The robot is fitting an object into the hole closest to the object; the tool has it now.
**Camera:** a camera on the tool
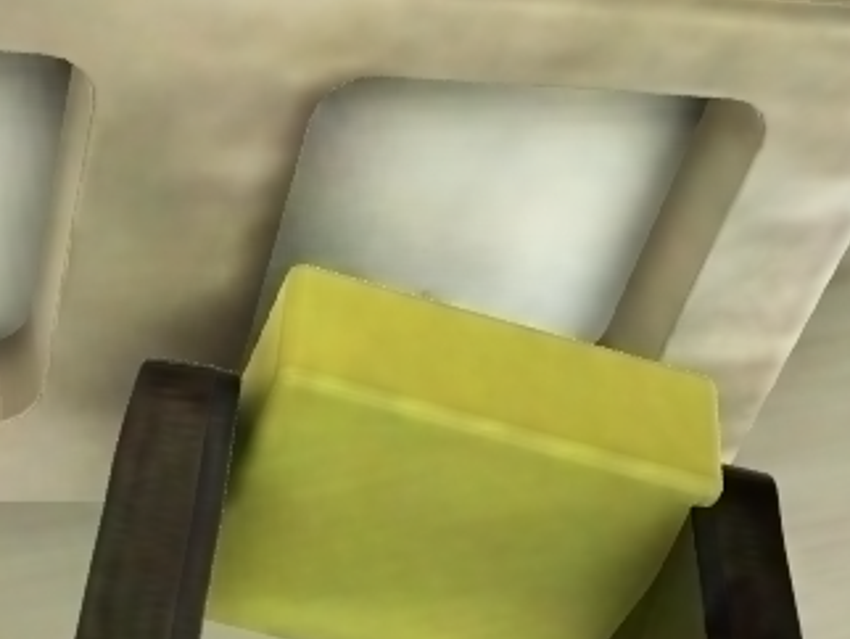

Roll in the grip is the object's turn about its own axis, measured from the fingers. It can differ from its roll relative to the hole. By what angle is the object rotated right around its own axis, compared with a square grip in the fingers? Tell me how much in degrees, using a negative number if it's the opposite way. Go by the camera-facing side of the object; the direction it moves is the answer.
8
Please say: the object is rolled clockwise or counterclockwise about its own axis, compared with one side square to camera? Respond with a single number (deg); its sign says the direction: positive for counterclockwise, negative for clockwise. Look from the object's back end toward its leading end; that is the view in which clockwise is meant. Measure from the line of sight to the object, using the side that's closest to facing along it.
-18
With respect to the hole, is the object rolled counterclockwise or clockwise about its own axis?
Clockwise
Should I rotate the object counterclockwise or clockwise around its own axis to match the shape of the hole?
Counterclockwise
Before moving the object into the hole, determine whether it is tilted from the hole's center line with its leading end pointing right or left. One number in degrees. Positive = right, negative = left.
15
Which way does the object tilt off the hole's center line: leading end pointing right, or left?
Right
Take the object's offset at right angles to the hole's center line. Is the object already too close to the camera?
No
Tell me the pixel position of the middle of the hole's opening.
(490, 274)
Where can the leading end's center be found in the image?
(438, 441)
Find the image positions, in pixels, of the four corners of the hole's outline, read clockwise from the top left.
(323, 70), (783, 103), (622, 435), (223, 430)
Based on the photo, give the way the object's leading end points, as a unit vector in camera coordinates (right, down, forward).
[0.08, -0.76, 0.65]
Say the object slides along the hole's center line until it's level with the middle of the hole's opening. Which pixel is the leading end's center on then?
(403, 327)
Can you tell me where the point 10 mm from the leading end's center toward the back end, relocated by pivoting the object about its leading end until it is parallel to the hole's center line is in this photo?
(470, 544)
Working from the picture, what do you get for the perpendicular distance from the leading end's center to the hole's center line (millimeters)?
8.2 mm
